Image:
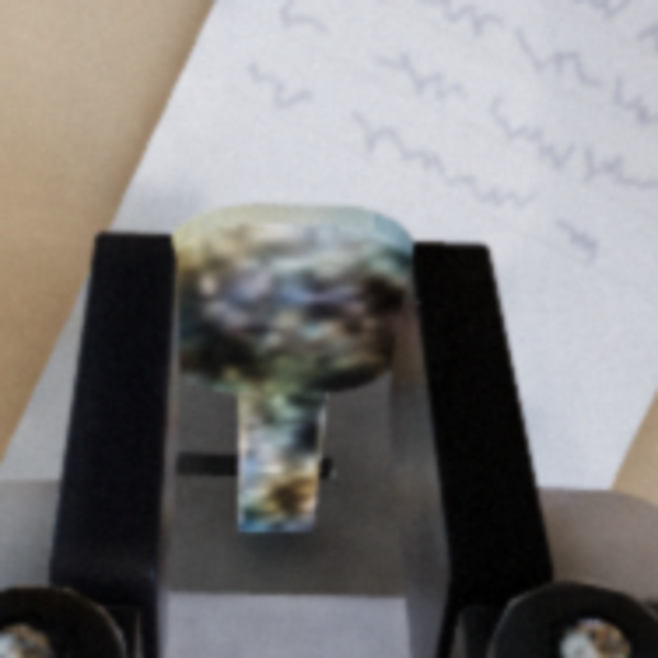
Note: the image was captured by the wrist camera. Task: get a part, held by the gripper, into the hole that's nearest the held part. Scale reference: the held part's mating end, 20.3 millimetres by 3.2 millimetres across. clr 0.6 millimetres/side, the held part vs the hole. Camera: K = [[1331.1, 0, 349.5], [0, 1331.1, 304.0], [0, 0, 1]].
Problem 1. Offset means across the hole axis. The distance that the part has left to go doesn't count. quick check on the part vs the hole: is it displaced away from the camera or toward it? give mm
toward the camera, 11.3 mm

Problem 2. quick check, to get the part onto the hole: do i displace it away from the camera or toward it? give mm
away from the camera, 11.3 mm

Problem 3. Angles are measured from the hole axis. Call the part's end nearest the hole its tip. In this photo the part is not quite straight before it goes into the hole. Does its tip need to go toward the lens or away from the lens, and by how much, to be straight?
Toward the lens, 22°

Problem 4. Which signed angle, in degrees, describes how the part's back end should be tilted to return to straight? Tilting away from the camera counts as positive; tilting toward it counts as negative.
+22°

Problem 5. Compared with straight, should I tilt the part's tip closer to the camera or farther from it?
Closer to the camera.

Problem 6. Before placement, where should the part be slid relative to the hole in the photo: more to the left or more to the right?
It should be slid more to the left.
